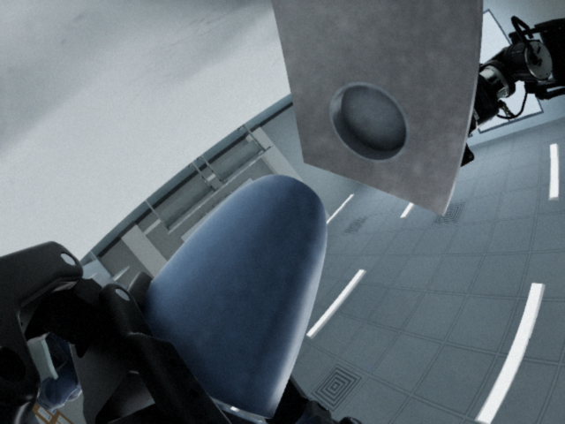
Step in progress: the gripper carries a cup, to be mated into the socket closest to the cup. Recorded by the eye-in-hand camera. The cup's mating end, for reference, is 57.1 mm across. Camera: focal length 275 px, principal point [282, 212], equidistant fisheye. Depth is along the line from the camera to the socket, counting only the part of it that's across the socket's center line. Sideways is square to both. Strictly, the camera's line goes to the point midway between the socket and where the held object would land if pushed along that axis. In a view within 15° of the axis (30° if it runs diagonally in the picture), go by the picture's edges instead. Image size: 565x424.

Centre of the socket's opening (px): [367, 124]
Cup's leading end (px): [287, 204]
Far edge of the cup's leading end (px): [272, 221]
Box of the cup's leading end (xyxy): [252, 173, 326, 231]
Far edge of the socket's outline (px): [346, 144]
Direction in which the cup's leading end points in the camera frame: [0.39, -0.70, 0.60]
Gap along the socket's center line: 86.4 mm
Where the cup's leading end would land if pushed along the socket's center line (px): [358, 136]
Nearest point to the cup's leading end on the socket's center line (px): [295, 193]
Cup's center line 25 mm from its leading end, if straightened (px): [259, 232]
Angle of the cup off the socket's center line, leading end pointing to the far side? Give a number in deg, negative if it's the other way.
12.3
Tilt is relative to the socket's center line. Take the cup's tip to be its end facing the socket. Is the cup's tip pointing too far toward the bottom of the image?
No
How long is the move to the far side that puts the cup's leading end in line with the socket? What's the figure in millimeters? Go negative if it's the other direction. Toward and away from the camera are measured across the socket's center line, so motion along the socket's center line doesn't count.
-14.9
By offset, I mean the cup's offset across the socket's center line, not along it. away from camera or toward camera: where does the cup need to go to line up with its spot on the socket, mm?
toward camera, 14.9 mm
